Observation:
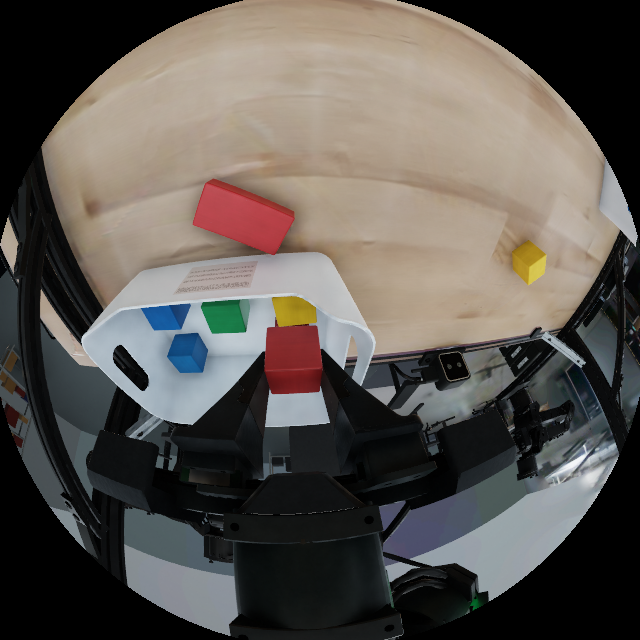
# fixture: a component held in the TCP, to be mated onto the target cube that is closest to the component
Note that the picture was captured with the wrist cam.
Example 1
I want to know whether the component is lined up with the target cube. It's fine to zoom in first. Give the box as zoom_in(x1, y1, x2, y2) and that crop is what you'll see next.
zoom_in(200, 270, 360, 430)
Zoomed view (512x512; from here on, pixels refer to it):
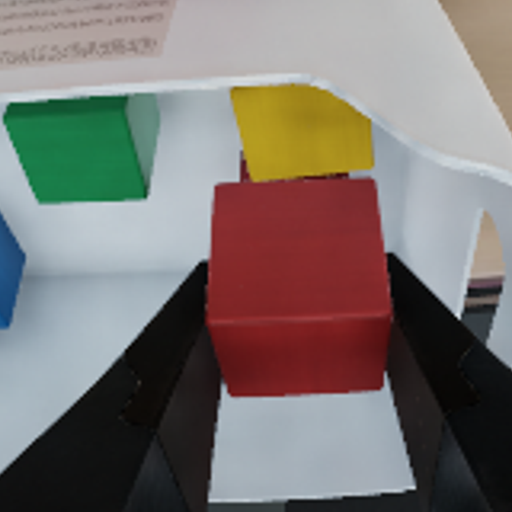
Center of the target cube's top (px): (305, 132)
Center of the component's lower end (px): (297, 227)
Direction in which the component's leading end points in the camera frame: [-0.10, -0.73, 0.67]
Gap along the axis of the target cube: 27.4 mm
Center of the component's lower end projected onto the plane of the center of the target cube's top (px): (294, 132)
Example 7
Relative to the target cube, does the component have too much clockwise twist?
Yes.
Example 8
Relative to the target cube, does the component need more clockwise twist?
No.
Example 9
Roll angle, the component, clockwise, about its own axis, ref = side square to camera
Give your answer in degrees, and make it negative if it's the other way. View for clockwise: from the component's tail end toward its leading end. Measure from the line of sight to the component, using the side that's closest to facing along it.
-1
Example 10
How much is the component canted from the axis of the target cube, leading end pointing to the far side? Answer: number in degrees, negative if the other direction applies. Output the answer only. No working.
-2
